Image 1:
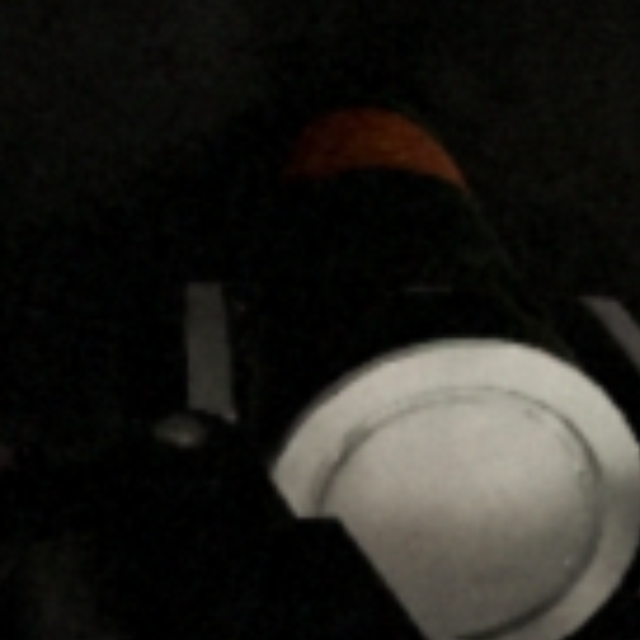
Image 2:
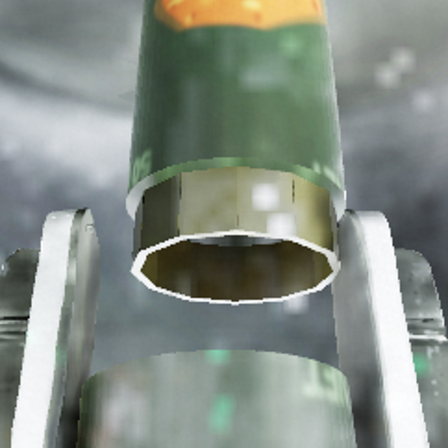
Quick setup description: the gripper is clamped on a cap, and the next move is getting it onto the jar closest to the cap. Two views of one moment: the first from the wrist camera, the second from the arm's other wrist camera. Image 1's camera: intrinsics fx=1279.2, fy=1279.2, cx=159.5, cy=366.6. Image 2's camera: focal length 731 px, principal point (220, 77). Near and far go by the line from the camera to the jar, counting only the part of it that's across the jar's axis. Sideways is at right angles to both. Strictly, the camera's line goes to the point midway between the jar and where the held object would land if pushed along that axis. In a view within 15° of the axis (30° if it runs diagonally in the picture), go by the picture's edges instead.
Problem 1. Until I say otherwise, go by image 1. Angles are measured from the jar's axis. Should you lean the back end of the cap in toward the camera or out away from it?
away
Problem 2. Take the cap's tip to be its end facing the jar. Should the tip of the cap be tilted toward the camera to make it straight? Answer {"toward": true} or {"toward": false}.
{"toward": true}
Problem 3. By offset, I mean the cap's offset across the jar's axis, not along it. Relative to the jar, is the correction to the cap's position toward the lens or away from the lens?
Away from the lens
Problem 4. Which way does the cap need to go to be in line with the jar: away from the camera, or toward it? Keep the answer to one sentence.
It needs to go away from the camera.
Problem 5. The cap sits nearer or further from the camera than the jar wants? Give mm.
Nearer, 6.9 mm.
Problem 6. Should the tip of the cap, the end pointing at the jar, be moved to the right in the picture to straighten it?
Yes
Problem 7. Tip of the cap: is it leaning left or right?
Left.
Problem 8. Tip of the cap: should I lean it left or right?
Right.
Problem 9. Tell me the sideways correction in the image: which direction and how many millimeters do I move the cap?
Right, 0.7 mm
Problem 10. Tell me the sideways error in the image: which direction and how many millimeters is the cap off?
Left, 0.7 mm
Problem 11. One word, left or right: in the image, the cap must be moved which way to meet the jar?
right
